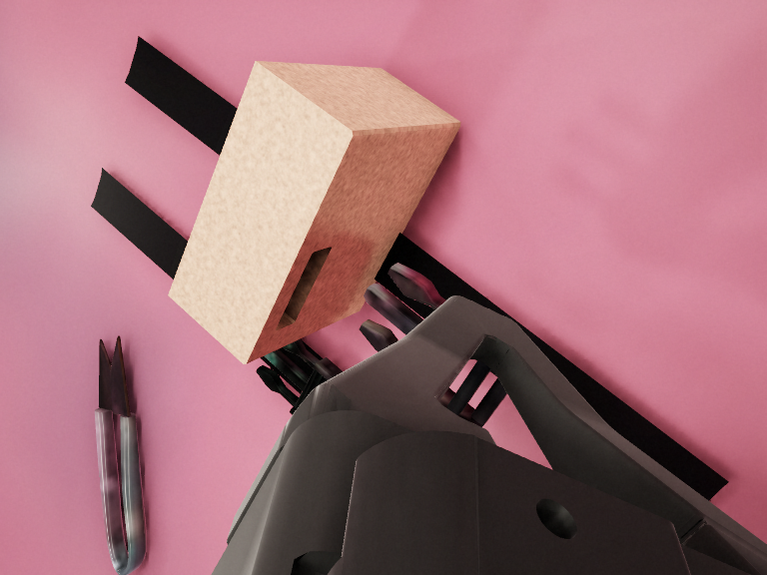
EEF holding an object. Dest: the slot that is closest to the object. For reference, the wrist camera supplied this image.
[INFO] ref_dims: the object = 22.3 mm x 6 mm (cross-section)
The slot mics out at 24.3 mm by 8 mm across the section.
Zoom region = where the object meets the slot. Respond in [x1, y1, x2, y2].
[190, 60, 580, 450]
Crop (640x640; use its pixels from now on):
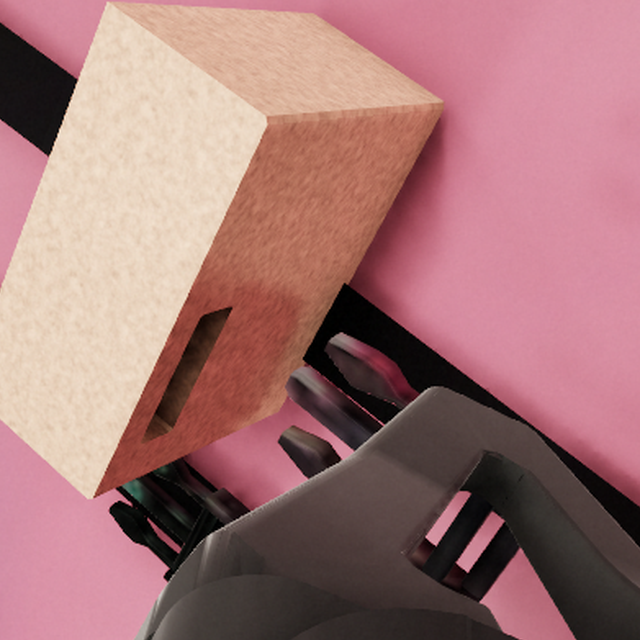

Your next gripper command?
Twist the object 7 degrees clockwise, as seen from its back end. Move the object 9 mm down in the image and 16 mm away from the camera. Then guide it straight in.

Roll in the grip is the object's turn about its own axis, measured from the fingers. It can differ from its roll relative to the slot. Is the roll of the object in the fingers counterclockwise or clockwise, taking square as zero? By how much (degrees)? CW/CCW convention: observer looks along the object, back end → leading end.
counterclockwise, 7 degrees
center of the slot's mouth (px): [185, 376]
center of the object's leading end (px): [293, 377]
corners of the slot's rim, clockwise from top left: [201, 315], [234, 305], [171, 431], [138, 445]
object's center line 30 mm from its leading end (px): [475, 525]
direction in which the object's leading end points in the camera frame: [-0.75, -0.60, 0.28]
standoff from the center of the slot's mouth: 18 mm
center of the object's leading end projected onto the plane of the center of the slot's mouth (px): [193, 296]
